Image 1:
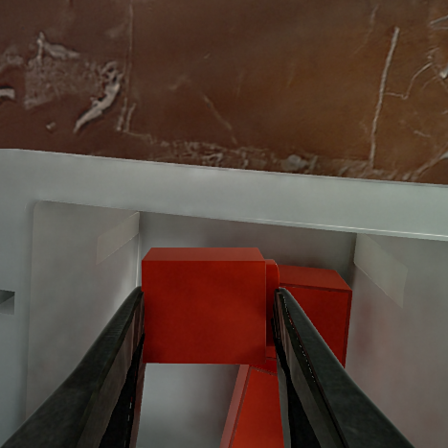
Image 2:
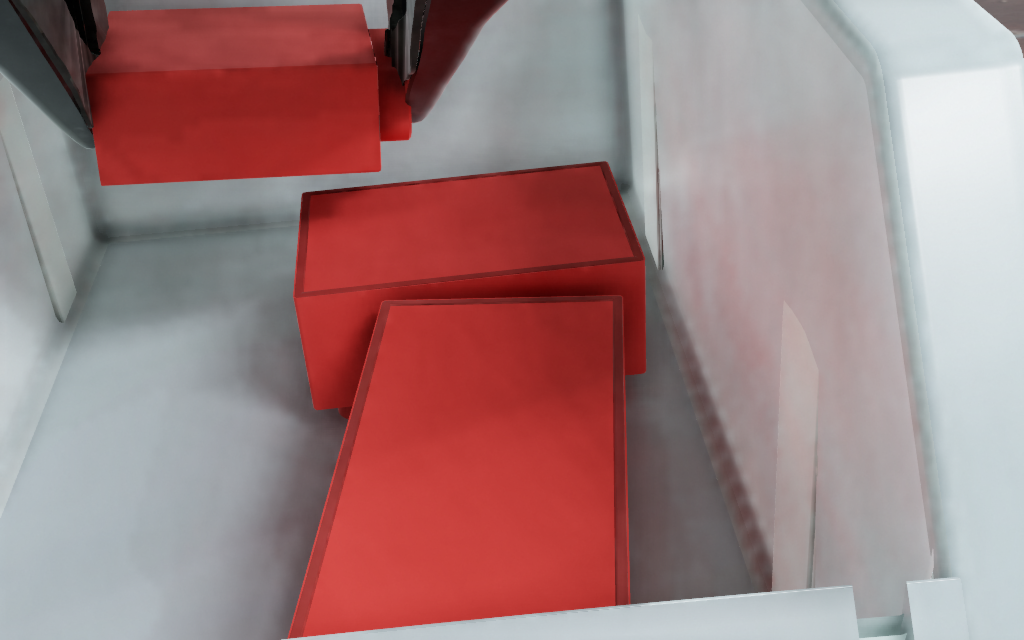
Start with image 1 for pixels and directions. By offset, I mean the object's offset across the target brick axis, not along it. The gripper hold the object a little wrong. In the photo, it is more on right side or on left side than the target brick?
Left side
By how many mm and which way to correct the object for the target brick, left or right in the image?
28.8 mm right
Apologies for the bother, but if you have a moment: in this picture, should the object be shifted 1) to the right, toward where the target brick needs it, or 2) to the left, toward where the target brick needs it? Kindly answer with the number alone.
1
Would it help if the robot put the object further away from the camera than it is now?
Yes
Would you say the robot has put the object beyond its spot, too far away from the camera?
No
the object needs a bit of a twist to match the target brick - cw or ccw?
cw
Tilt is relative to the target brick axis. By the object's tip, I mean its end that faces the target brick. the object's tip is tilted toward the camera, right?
no
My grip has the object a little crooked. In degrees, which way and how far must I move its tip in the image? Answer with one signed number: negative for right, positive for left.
-5°
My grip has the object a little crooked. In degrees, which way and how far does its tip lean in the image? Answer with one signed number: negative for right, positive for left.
5°
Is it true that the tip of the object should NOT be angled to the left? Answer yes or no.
yes
